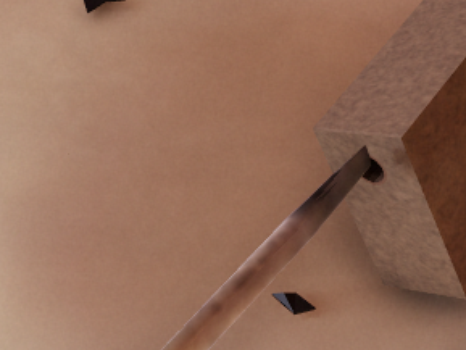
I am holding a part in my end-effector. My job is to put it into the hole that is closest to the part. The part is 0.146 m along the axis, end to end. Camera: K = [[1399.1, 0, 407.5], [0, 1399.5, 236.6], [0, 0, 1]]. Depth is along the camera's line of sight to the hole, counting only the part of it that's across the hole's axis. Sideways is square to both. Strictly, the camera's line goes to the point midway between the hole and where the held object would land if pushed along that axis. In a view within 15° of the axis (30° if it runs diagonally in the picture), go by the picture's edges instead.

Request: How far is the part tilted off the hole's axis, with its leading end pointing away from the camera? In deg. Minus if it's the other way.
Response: 4
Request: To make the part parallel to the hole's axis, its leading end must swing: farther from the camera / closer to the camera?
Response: closer
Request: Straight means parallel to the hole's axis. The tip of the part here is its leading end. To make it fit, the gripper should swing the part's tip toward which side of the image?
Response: Left
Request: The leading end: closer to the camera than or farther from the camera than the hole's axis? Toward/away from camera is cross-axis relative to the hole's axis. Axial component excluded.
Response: closer
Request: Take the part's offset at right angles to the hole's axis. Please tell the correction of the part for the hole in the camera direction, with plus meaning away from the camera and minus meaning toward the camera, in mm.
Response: +6.7 mm
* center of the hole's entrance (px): (368, 168)
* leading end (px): (367, 155)
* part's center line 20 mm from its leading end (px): (297, 229)
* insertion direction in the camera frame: [0.50, -0.66, 0.56]
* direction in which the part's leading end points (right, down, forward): [0.51, -0.60, 0.62]
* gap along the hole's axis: 2.9 mm
